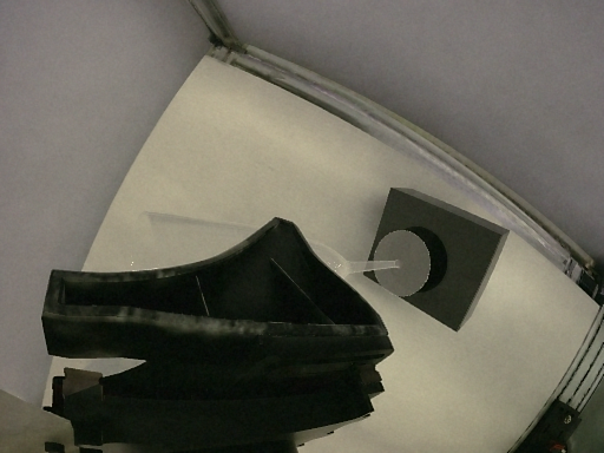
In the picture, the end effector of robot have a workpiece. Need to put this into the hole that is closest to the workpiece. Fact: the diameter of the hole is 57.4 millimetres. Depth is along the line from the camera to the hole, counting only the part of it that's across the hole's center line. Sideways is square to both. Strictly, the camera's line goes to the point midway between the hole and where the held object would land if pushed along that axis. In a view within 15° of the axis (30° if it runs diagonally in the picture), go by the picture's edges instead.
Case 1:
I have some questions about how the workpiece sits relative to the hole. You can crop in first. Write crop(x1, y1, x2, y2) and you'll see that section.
crop(310, 170, 490, 350)
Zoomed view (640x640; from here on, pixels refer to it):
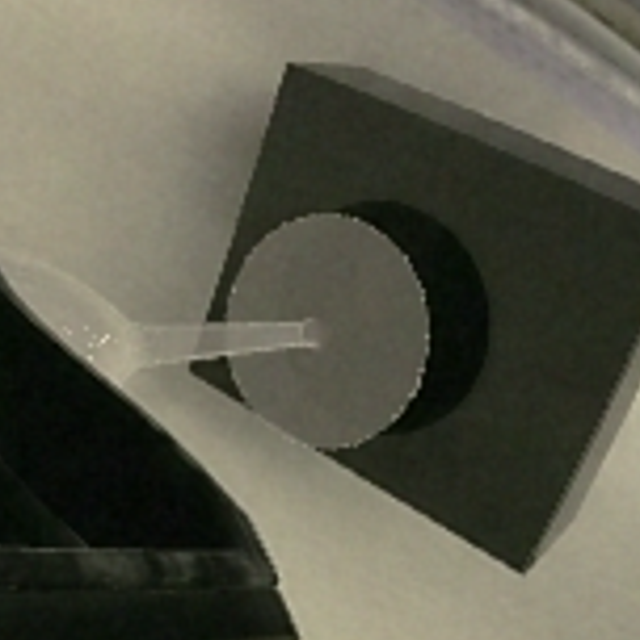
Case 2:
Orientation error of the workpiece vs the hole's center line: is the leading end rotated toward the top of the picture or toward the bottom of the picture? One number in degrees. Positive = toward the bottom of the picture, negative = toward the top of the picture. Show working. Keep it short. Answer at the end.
Leading end at (324, 331)
50 mm back along its center line: (203, 341)
If it were straight, that would be at (209, 372)
The difference has a component of 31.1 px toward the top of the picture
At about 4.82 px/mm, that's 31.1 / 4.82 = 6.5 mm
Its rear end leans asin(6.5 / 50) = 7° that way, so its leading end points toward the bottom of the picture
Answer: 7
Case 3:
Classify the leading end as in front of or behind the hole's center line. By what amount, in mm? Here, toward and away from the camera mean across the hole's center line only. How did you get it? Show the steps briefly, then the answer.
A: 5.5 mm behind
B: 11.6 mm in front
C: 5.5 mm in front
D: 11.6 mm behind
Leading end at (324, 331), hole at (379, 319)
Gap along the axis ≈ 7.3 mm
Pushed straight in, it lands at (337, 326)
Its miss has a component of 41.7 px away from the viewer
Scale that way ≈ 3.58 px/mm
Offset = 41.7 / 3.58 = 11.6 mm
Answer: D
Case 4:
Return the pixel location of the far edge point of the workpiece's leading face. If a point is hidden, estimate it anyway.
(232, 364)
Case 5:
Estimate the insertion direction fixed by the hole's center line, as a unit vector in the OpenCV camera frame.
[0.72, -0.07, 0.69]
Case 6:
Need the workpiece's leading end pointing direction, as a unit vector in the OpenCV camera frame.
[0.74, 0.05, 0.67]
